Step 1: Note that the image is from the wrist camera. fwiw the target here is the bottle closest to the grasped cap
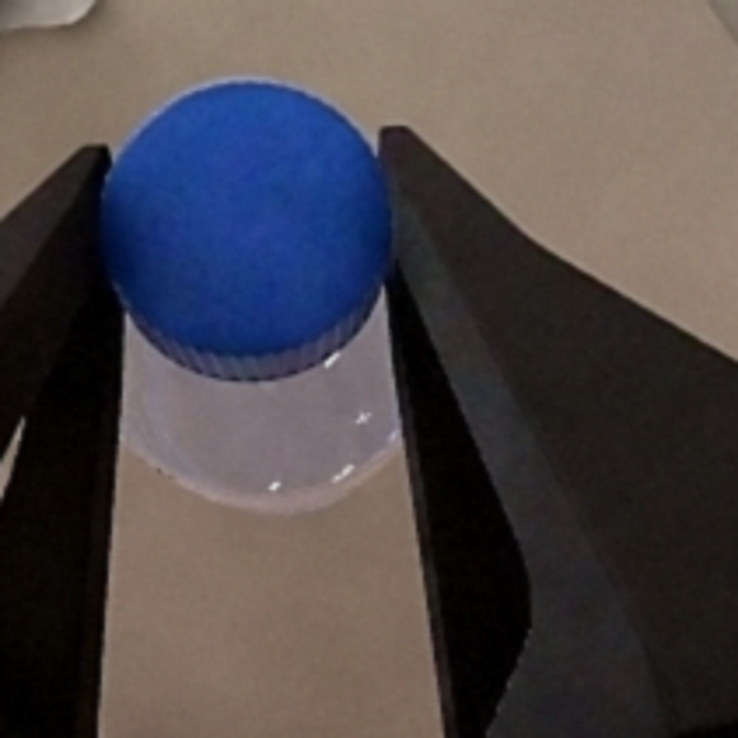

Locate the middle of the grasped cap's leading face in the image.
[250, 248]
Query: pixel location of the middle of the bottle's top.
[239, 174]
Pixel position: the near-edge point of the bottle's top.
[258, 279]
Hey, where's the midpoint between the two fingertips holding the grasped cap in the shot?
[247, 180]
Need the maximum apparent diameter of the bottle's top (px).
221 px
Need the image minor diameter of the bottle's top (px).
202 px
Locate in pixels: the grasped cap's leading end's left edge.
[114, 270]
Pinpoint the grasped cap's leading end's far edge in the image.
[227, 124]
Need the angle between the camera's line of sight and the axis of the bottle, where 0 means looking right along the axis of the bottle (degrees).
22 degrees
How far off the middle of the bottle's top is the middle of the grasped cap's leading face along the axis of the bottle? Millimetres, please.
5 mm
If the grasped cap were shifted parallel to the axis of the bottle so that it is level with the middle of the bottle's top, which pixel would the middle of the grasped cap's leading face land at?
[252, 260]
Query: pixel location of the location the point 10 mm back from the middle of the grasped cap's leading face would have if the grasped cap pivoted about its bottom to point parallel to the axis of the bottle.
[244, 217]
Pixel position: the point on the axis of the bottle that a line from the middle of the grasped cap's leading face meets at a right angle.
[236, 159]
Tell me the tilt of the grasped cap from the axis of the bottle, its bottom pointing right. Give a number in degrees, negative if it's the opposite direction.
0
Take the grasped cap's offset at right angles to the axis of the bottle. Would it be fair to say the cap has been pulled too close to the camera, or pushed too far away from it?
pulled
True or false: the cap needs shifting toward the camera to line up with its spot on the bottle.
False
